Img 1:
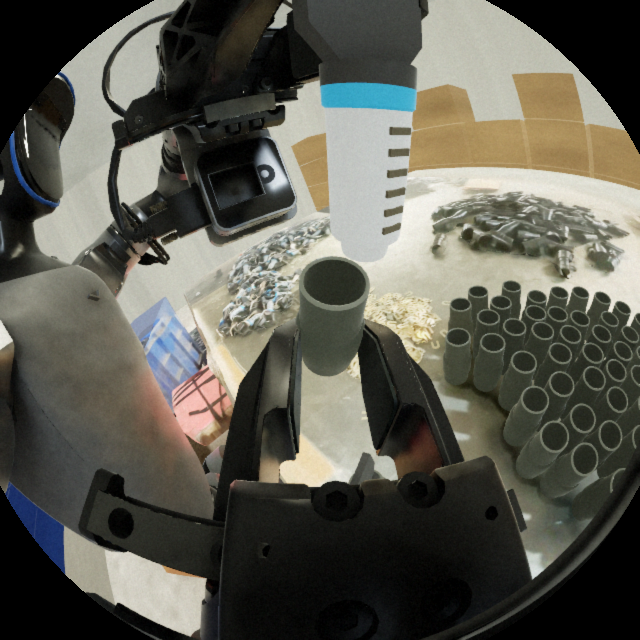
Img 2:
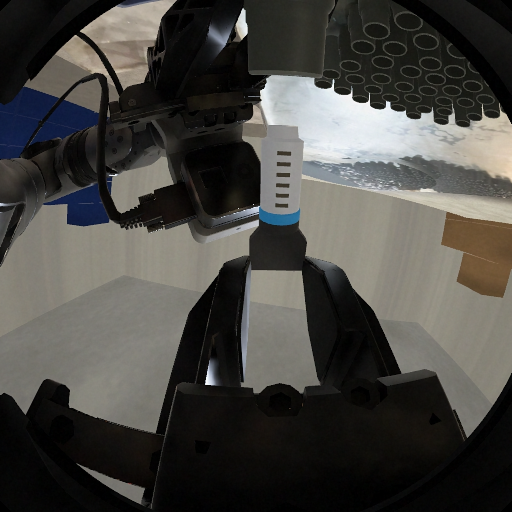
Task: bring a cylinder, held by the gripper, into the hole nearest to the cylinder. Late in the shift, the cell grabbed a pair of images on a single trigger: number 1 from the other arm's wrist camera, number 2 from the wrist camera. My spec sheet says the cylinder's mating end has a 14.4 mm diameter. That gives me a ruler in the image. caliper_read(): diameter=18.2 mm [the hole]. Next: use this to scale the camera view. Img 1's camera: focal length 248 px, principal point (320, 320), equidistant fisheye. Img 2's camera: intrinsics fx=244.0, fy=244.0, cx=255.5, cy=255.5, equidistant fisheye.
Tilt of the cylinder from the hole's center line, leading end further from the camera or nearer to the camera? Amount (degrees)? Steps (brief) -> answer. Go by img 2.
Leading end at (283, 125)
50 mm back along its center line: (277, 252)
If it were straight, that would be at (277, 241)
The difference has a component of 11.3 px nearer to the camera
At about 1.49 px/mm, that's 11.3 / 1.49 = 7.6 mm
Its back end leans asin(7.6 / 50) = 9° that way, so its leading end points further from the camera
So: Further, 9°

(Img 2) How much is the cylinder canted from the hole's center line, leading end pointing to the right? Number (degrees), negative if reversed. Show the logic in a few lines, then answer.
Leading end at (283, 125)
50 mm back along its center line: (277, 252)
If it were straight, that would be at (277, 241)
The difference has a component of 0.9 px to the right
At about 2.35 px/mm, that's 0.9 / 2.35 = 0.4 mm
Its back end leans asin(0.4 / 50) = 0° that way
So: 0

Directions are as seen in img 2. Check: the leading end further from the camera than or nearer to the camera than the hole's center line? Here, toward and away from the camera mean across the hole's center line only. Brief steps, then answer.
Img 2: leading end at (283, 125), hole at (285, 74)
Img 1: leading end at (364, 249), hole at (335, 279)
Let g be the gap along the axis, d the offset away from img 2's camera, and s the offset to the right in img 2
s ≈ -0.2 mm
In img 2 it looks 17.7 mm out along the axis: 1.0 g + 0.01 d = 17.7
In img 1 it looks 5.7 mm across the axis (right is positive): 0.7 d + 0.71 s = 5.7
Solving: g = 17.6 mm, d = 8.3 mm
So: Further

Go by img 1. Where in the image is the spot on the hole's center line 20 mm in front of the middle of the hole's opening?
(341, 221)

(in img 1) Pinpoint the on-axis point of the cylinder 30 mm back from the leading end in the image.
(368, 107)

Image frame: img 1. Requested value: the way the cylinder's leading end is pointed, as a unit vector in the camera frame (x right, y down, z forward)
[0.06, 0.65, 0.76]

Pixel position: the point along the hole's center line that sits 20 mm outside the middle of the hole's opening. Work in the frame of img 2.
(283, 138)

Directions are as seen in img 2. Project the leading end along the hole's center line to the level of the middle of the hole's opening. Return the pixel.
(284, 75)

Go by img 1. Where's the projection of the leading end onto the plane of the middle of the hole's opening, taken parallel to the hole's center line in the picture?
(353, 297)
